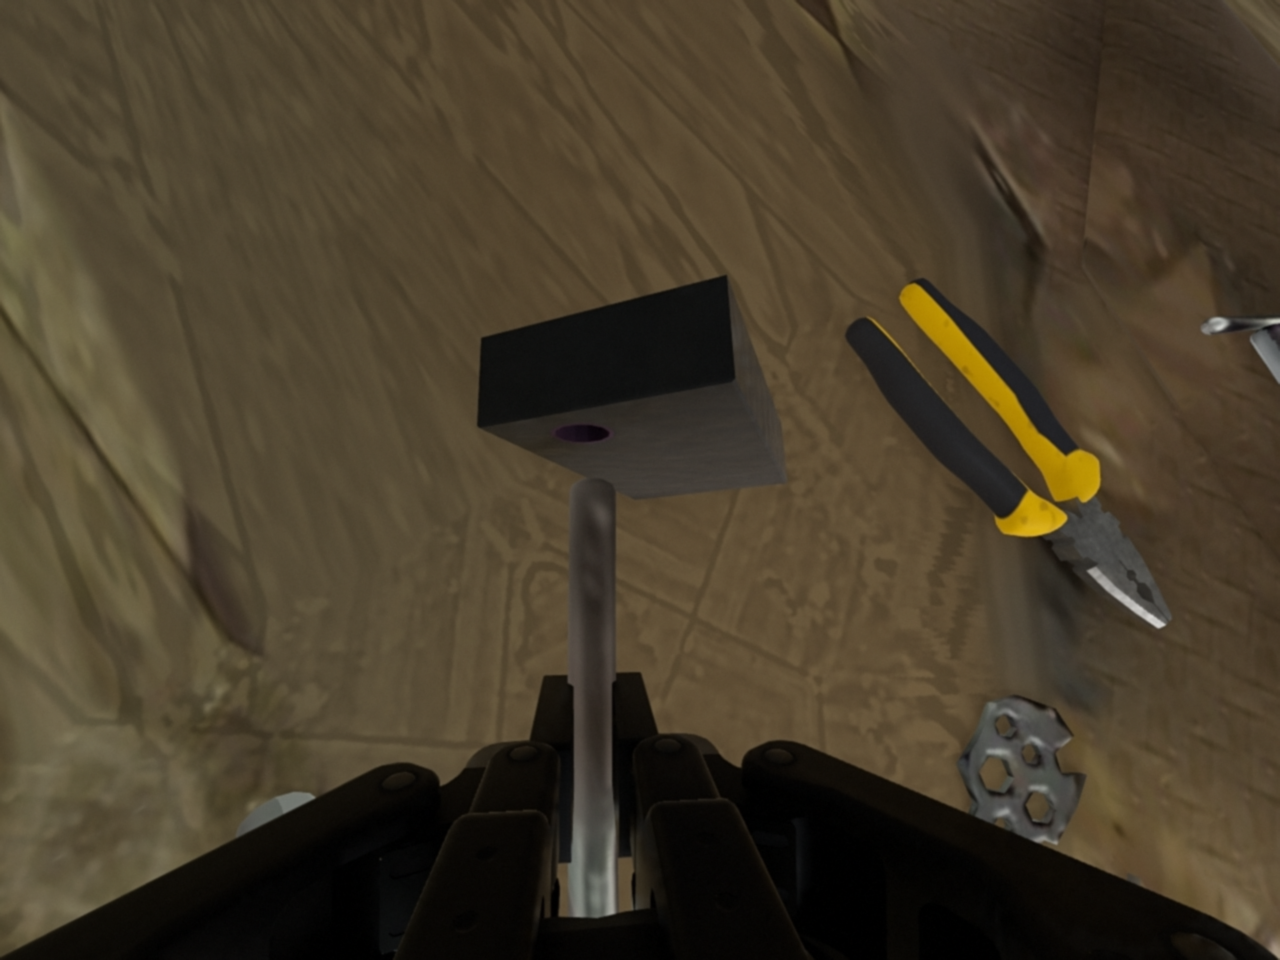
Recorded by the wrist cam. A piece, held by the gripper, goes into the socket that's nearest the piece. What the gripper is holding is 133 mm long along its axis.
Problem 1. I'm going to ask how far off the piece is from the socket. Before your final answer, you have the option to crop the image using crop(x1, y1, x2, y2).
crop(440, 390, 720, 670)
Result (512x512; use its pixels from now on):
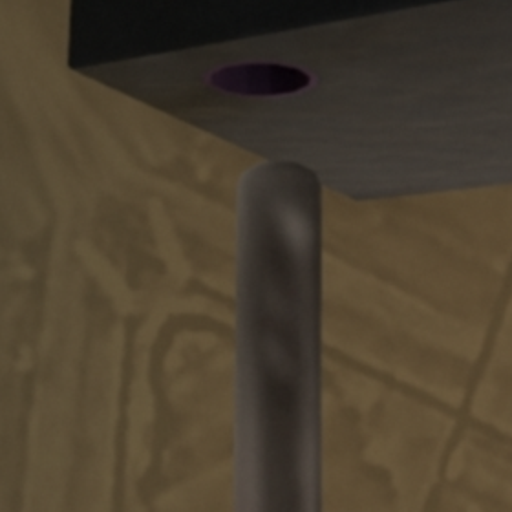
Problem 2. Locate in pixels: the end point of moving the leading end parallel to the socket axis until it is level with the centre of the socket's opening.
(277, 86)
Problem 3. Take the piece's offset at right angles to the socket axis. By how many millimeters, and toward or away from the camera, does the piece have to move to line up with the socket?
3 mm toward the camera.
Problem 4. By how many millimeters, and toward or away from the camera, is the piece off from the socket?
3 mm away from the camera.
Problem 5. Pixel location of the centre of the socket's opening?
(260, 80)
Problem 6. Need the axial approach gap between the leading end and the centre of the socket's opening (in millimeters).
11
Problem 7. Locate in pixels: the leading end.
(278, 160)
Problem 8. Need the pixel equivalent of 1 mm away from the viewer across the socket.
2.3
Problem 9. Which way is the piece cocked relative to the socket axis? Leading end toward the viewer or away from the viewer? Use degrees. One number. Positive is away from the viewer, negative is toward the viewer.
-7
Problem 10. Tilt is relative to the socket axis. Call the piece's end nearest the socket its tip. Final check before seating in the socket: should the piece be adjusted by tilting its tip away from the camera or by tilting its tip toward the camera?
It should be adjusted by tilting its tip 7° away from the camera.
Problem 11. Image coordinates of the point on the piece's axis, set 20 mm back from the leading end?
(279, 301)
